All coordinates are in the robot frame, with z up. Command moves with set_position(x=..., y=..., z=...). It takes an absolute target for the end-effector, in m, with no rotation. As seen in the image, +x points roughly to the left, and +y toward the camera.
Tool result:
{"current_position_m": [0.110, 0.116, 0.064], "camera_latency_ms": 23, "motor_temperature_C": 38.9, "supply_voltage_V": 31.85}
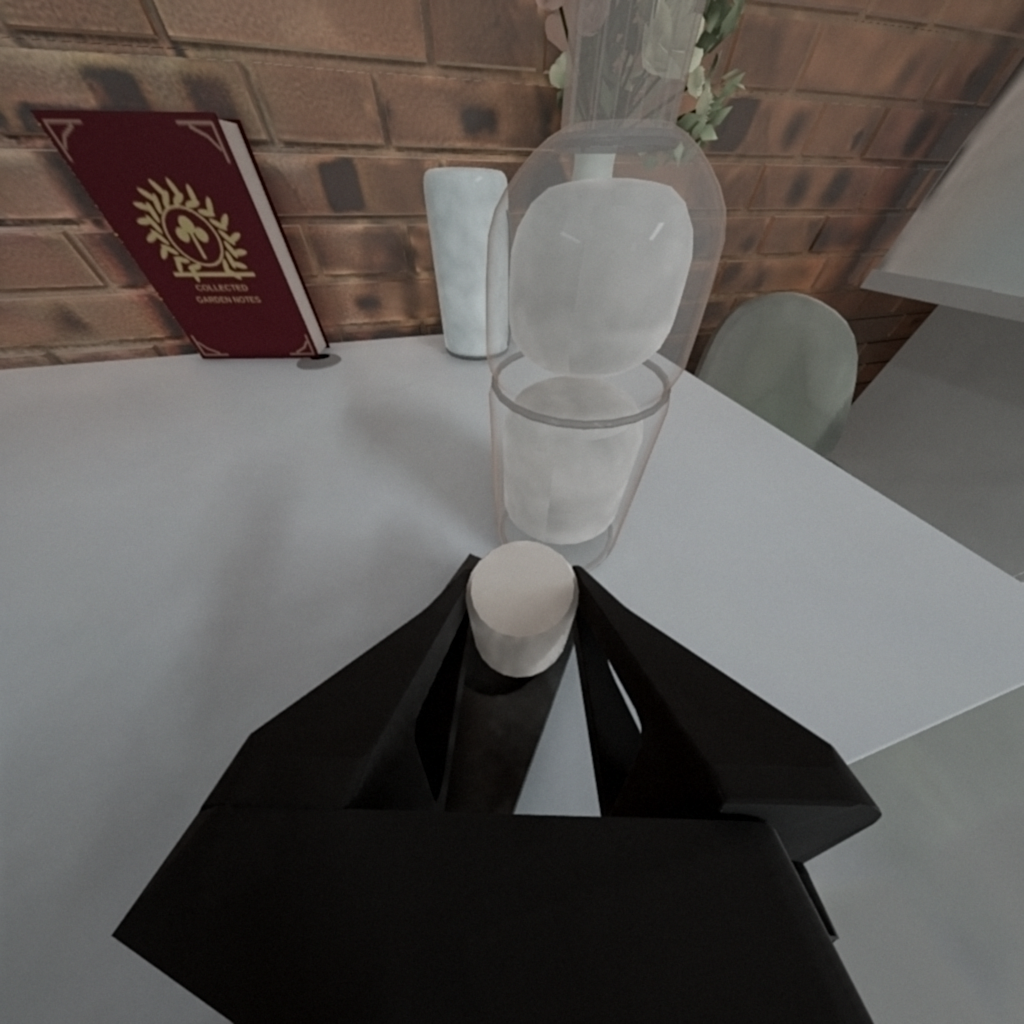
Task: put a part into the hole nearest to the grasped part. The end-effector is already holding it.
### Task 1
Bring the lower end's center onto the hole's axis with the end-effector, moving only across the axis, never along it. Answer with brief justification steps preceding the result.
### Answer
Now at [0.110, 0.116, 0.064]
Move by [0.009, 0.000, 0.000]
x: 0.110 + 0.009 = 0.119
y: 0.116 + 0.000 = 0.116
z: 0.064 + 0.000 = 0.064
Final answer: set_position(x=0.119, y=0.116, z=0.064)

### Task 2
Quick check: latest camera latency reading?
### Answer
23 ms

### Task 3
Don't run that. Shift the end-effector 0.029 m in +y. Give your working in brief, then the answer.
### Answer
Now at [0.110, 0.116, 0.064]
Move by [0.000, 0.029, 0.000]
x: 0.110 + 0.000 = 0.110
y: 0.116 + 0.029 = 0.145
z: 0.064 + 0.000 = 0.064
Final answer: set_position(x=0.110, y=0.145, z=0.064)
